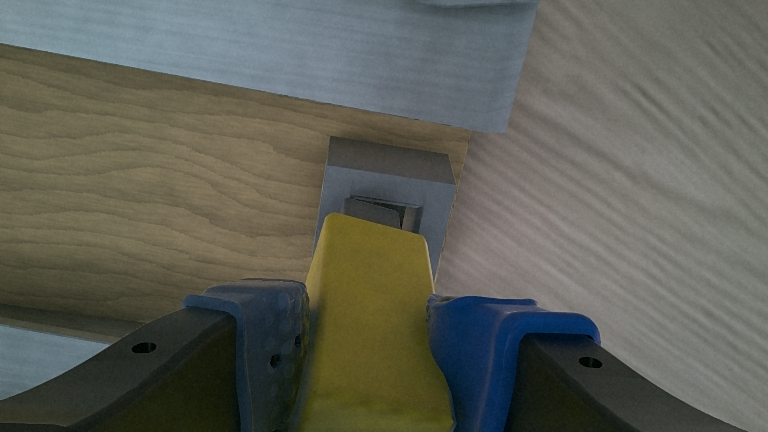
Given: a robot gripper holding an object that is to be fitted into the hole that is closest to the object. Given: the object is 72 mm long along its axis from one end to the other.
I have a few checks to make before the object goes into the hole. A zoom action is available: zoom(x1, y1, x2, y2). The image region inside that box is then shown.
zoom(230, 140, 450, 360)
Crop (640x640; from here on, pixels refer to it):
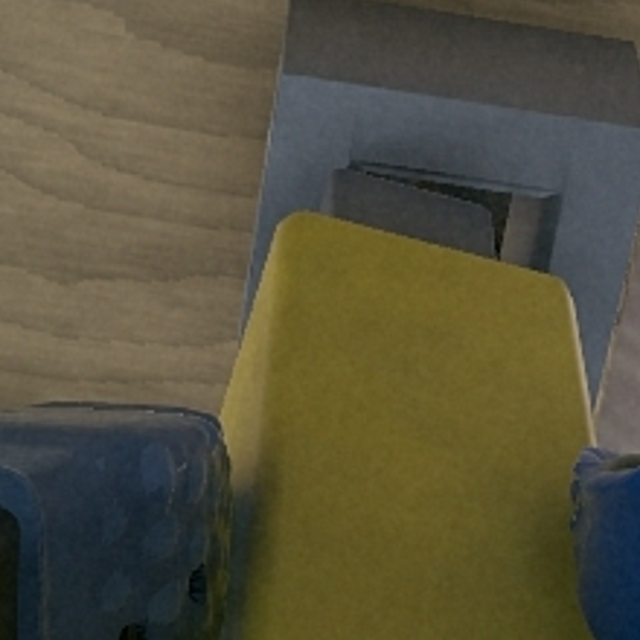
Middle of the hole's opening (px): (439, 271)
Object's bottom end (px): (389, 241)
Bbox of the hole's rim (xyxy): [324, 166, 557, 372]
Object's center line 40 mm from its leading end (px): (390, 545)
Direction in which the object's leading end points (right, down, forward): [-0.03, -0.43, 0.90]
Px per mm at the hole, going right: 13.3
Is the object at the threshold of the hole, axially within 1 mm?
Yes
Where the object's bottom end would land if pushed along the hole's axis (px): (389, 238)
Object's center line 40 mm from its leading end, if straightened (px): (387, 544)
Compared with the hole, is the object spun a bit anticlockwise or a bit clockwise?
clockwise
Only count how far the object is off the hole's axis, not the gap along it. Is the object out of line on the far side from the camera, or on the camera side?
On the camera side, 3 mm.
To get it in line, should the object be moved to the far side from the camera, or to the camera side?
To the far side from the camera, 3 mm.
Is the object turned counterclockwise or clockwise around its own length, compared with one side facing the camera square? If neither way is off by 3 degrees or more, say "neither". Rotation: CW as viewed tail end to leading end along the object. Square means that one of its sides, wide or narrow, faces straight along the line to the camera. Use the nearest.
Clockwise
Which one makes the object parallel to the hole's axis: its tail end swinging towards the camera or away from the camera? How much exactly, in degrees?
0 degrees
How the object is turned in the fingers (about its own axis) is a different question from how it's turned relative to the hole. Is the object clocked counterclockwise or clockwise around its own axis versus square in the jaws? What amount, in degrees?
Clockwise, 14 degrees
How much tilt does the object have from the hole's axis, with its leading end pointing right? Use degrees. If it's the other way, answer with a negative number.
0
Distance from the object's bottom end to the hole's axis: 5 mm
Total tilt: 0 degrees
